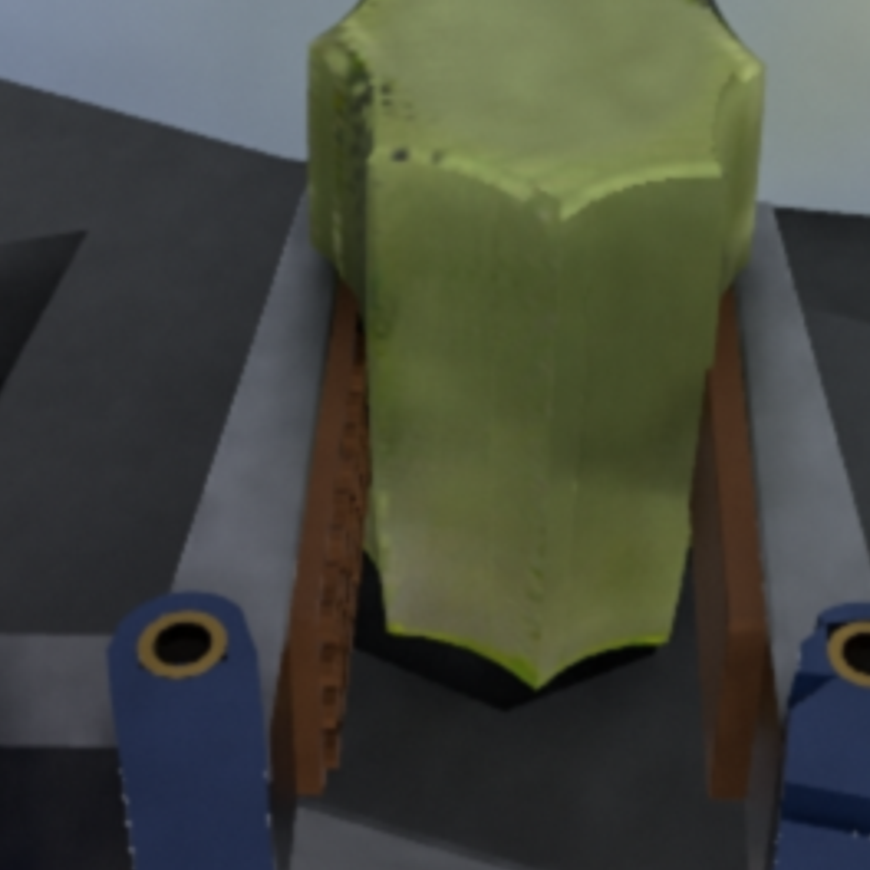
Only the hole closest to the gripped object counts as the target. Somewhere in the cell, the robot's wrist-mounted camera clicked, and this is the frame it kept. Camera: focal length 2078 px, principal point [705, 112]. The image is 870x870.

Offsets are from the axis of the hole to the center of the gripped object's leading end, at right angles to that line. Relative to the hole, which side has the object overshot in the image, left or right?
Right
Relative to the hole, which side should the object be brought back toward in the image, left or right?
Left
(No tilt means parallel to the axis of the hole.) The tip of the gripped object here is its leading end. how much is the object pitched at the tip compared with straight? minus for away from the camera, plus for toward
+9°
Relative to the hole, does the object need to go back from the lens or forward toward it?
Back from the lens, 4 mm.
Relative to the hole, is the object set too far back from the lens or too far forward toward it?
Too far forward toward the lens, 4 mm.
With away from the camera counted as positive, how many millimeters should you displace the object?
4 mm
